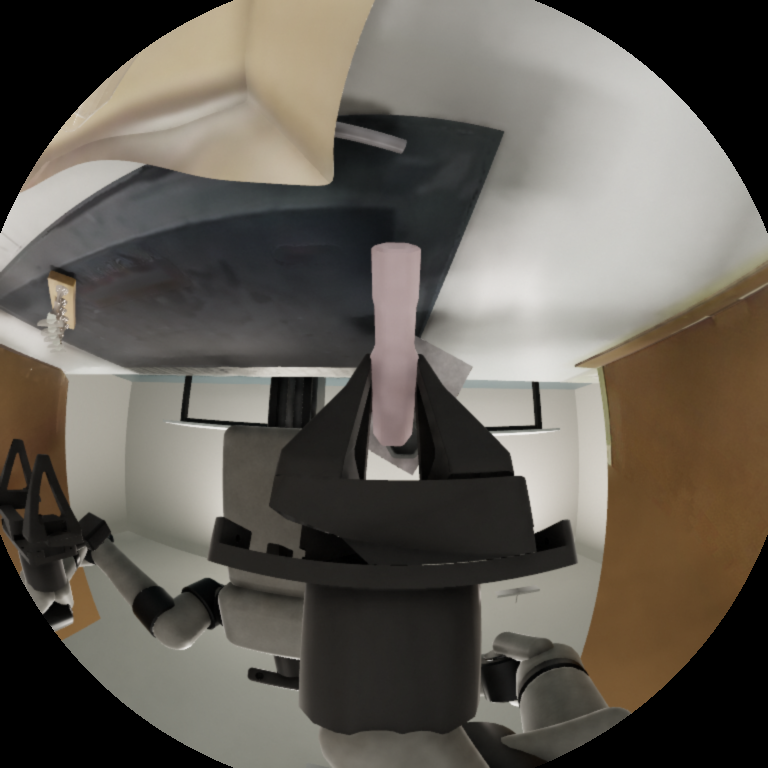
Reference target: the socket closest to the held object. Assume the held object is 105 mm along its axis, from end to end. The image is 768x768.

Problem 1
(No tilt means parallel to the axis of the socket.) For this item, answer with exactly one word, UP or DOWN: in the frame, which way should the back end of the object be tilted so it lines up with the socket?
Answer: DOWN

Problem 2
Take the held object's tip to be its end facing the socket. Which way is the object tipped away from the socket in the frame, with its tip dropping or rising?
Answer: dropping

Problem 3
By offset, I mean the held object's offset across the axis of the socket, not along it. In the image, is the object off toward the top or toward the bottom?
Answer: Top

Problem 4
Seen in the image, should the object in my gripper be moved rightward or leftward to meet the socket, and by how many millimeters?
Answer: Rightward, 6.1 mm

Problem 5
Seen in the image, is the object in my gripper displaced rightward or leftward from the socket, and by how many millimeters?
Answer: Leftward, 6.1 mm

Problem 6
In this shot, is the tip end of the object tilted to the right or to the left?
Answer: It's tilted to the left.
